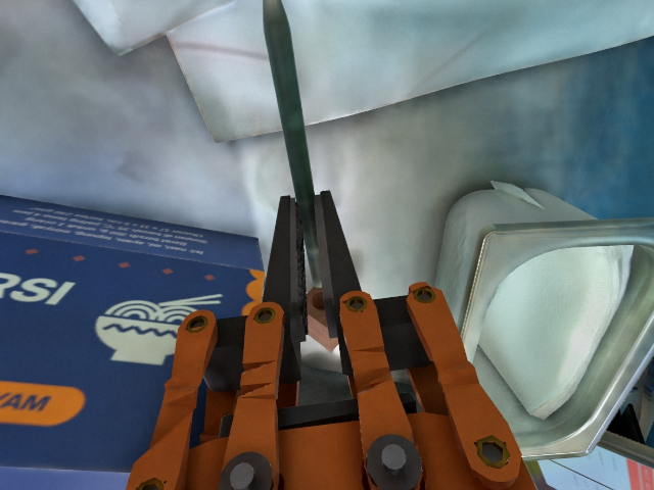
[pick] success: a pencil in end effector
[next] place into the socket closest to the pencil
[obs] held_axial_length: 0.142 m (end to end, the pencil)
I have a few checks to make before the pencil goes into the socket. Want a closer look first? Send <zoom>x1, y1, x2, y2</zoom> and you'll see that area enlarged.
<zoom>260, 230, 380, 350</zoom>
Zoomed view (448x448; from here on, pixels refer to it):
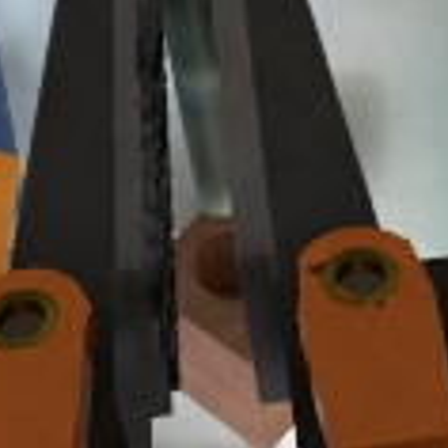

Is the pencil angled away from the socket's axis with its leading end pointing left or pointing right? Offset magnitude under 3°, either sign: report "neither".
neither

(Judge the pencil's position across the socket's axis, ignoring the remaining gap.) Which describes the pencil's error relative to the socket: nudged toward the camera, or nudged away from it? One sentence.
It's nudged toward the camera.

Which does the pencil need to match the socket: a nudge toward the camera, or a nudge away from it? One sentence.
It needs a nudge away from the camera.

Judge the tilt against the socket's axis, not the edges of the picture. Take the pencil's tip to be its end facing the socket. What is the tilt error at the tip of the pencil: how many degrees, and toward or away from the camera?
4° toward the camera

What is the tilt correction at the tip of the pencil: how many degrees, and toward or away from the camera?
4° away from the camera

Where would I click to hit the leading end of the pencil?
x=224, y=198

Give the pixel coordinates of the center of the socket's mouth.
x=231, y=264

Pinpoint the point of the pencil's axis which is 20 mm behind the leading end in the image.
x=209, y=107

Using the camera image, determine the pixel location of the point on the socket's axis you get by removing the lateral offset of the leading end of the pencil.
x=217, y=159

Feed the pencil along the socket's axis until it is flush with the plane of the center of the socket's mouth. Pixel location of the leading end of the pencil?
x=238, y=301

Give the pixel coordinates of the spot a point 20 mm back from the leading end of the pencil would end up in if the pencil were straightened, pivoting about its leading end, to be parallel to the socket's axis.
x=213, y=115
